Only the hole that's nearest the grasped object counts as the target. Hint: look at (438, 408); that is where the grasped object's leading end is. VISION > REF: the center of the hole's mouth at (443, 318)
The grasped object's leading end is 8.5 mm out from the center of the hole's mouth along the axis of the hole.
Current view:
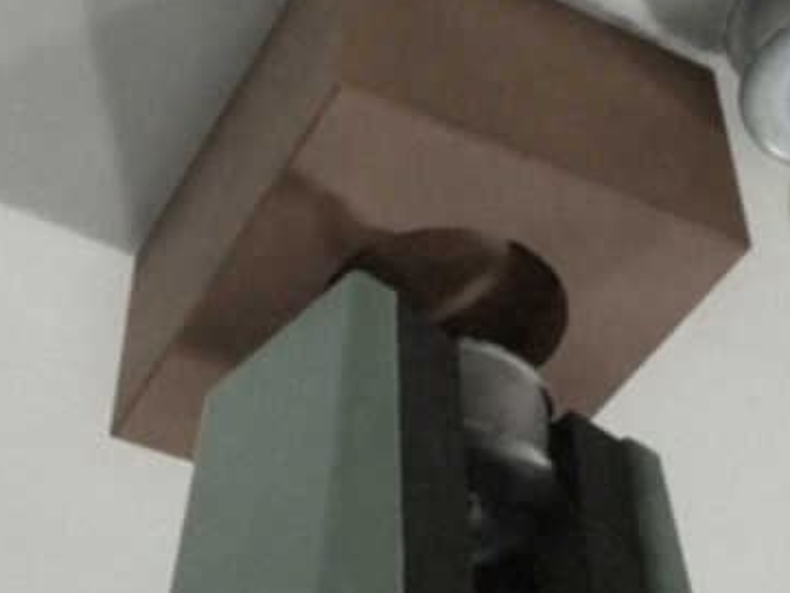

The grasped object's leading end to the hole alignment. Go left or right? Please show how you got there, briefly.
Leading end at (438, 408), hole at (443, 318)
Gap along the axis ≈ 8.5 mm
Pushed straight in, it lands at (436, 343)
Its miss has a component of 7.7 px left
Scale that way ≈ 10.13 px/mm
Offset = 7.7 / 10.13 = 0.8 mm
Answer: Right

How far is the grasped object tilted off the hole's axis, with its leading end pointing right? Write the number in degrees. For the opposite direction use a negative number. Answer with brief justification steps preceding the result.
Leading end at (438, 408)
10 mm back along its center line: (440, 491)
If it were straight, that would be at (440, 491)
The difference has a component of 0.1 px left
At about 10.88 px/mm, that's 0.1 / 10.88 = 0.0 mm
Its rear end leans asin(0.0 / 10) = 0° that way
Answer: 0

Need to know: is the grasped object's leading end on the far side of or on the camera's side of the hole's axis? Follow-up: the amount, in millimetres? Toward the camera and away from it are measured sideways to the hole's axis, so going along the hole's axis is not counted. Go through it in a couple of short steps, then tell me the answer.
Leading end at (438, 408), hole at (443, 318)
Gap along the axis ≈ 8.5 mm
Pushed straight in, it lands at (436, 343)
Its miss has a component of 24.7 px away from the camera
Scale that way ≈ 6.92 px/mm
Offset = 24.7 / 6.92 = 3.6 mm
Answer: 3.6 mm to the far side
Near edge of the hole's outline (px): (440, 227)
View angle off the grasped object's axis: 49 degrees
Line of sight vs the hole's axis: 47 degrees
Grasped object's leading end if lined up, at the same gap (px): (445, 383)
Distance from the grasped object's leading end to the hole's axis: 3.6 mm
